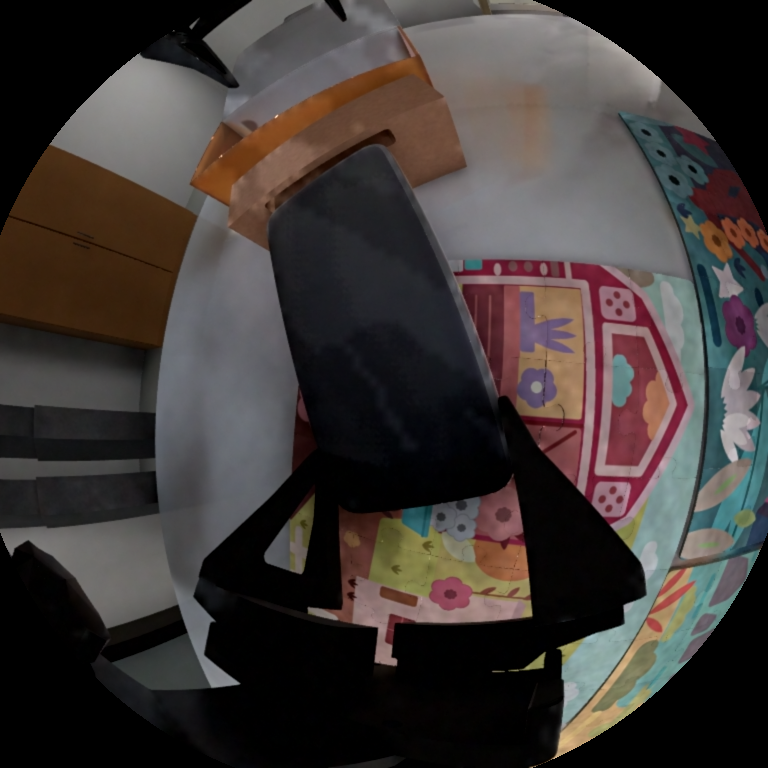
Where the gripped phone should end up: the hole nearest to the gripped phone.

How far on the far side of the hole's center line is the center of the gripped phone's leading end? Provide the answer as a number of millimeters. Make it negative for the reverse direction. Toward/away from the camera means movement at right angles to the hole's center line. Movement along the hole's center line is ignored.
4.3
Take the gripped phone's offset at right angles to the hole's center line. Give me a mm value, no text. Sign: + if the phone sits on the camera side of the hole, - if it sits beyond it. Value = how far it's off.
-4.3
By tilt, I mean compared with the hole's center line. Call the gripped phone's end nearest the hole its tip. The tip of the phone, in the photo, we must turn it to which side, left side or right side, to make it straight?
right
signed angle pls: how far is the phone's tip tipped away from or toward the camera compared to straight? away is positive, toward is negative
-7°
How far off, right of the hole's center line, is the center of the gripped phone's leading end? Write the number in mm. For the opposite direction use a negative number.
-4.1
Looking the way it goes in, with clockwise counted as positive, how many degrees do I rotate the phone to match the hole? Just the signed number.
+4
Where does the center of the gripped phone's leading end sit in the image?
(321,181)
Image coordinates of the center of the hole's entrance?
(326,170)
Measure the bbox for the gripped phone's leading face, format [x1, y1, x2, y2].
[270, 142, 378, 218]
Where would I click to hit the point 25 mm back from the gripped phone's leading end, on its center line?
(330,209)
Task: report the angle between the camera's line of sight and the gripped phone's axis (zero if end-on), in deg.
42
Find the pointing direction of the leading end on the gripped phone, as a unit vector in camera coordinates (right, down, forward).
[-0.30, -0.95, 0.09]
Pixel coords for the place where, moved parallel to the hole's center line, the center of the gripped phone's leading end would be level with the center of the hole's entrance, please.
(320,178)
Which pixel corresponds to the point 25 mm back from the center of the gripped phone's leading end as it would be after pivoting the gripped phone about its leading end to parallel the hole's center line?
(327,206)
